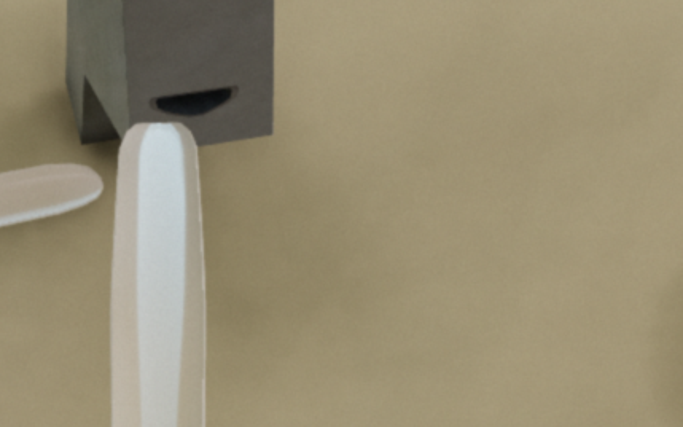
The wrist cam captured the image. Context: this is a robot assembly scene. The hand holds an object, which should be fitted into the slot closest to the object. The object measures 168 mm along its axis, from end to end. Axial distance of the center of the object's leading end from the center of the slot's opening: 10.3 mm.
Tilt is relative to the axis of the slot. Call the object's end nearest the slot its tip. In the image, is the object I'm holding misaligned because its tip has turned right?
Yes
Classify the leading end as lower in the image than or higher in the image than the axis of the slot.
higher
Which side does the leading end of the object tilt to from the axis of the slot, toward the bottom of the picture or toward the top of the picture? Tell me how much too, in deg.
up, 1°
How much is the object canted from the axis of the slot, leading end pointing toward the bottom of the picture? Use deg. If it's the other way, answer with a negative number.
-1
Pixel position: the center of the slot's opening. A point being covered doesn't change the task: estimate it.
(194,104)
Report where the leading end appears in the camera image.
(157,123)
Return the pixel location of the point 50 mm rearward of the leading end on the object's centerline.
(161,304)
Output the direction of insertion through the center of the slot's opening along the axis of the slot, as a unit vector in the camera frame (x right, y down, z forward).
[-0.30, -0.56, 0.78]
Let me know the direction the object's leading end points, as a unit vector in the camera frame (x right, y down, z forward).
[-0.04, -0.60, 0.80]
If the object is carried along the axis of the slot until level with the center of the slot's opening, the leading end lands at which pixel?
(141,97)
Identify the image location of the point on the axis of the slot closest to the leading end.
(212,130)
